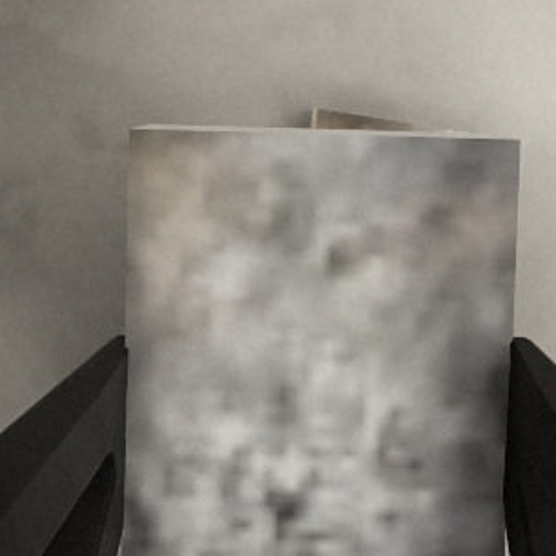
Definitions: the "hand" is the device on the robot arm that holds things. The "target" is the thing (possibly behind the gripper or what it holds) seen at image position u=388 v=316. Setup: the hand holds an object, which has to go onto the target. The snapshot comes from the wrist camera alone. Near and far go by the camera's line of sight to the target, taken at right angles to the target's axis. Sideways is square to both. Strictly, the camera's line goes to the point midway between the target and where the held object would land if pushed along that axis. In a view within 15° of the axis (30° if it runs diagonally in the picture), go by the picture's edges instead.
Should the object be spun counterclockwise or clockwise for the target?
Clockwise
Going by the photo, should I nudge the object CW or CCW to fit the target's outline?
Nudge it 7.6° CW.
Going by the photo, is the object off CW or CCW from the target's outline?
It's off 7.6° CCW.
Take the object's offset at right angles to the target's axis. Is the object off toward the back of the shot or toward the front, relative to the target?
Toward the front
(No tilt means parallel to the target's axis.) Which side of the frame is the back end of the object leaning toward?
Left
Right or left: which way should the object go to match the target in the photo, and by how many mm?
Right, 16 mm
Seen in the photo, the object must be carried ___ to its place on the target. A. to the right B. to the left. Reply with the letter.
A
